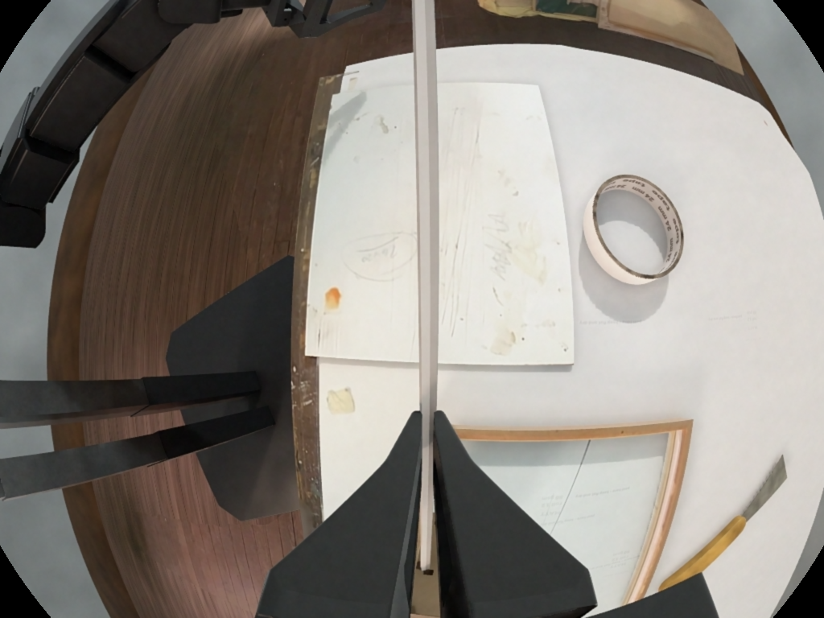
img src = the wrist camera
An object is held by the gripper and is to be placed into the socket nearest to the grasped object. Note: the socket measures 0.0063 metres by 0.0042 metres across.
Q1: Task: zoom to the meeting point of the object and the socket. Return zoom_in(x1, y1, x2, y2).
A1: zoom_in(380, 500, 480, 600)
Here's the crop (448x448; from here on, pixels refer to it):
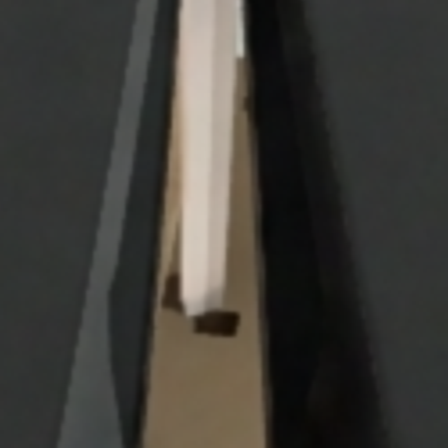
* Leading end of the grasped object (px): (202, 303)
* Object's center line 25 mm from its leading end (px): (204, 235)
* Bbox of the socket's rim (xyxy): [189, 307, 240, 338]
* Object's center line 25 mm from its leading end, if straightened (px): (204, 237)

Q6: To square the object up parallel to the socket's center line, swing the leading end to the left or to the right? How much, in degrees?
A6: 0.1 degrees right

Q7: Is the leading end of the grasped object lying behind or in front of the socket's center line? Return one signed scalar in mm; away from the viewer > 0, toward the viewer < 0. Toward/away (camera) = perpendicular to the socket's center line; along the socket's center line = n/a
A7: 3.0

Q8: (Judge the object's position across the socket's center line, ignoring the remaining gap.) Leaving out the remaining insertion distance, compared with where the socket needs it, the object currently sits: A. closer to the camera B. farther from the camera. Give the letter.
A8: B
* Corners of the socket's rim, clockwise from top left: (194, 307), (240, 312), (236, 338), (189, 332)

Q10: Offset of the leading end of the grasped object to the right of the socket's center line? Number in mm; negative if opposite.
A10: -1.8

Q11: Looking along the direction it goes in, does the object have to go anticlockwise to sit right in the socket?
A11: No

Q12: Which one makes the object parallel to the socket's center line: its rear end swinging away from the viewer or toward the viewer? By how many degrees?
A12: 0.9 degrees toward
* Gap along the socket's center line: 0.1 mm
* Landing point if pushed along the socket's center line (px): (202, 303)
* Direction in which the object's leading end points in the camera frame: [0.02, 0.92, 0.39]
